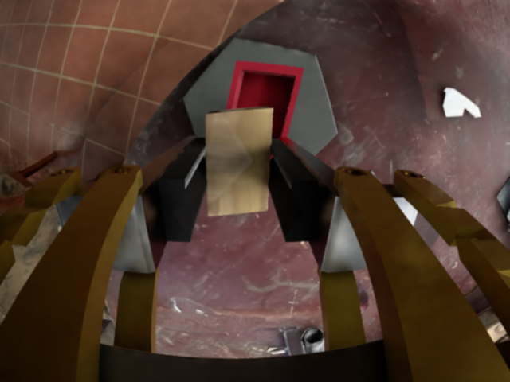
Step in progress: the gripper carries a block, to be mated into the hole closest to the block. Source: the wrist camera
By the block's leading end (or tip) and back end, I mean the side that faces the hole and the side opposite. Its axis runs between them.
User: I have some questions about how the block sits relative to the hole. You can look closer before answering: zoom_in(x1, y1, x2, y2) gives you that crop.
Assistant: zoom_in(110, 0, 370, 260)
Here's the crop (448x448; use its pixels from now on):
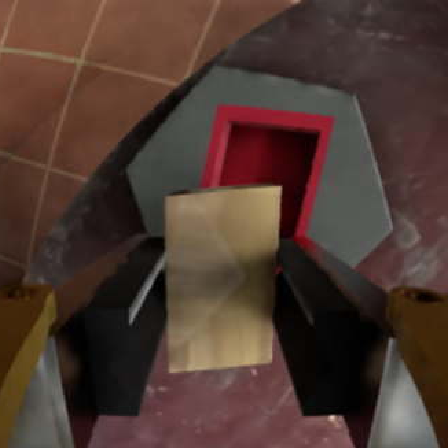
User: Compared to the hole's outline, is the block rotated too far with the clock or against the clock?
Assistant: against
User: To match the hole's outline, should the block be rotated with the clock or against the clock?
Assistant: with
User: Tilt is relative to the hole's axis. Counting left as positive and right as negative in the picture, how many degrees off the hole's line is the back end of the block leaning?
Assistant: -10.2°
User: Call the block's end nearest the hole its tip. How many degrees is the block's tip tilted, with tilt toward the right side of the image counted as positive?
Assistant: -10.2°
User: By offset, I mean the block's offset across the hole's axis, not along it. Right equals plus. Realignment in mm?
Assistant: 9.5 mm
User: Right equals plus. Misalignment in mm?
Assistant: -9.5 mm
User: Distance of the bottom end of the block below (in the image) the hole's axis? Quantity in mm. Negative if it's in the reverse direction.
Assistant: 21.0
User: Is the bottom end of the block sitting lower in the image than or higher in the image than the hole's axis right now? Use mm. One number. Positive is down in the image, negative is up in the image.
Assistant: 21.0
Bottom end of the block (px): x=220, y=261
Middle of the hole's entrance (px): x=256, y=194
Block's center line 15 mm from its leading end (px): x=220, y=272
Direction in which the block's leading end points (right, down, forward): [-0.07, -0.36, 0.93]
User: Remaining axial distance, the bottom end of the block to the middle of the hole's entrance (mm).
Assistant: Hard to tell when looking along the axis: roughly 17 to 34 mm. A look from the side would settle it.
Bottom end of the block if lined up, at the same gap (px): x=248, y=198
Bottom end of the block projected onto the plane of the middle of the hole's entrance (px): x=232, y=247
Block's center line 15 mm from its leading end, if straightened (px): x=211, y=272
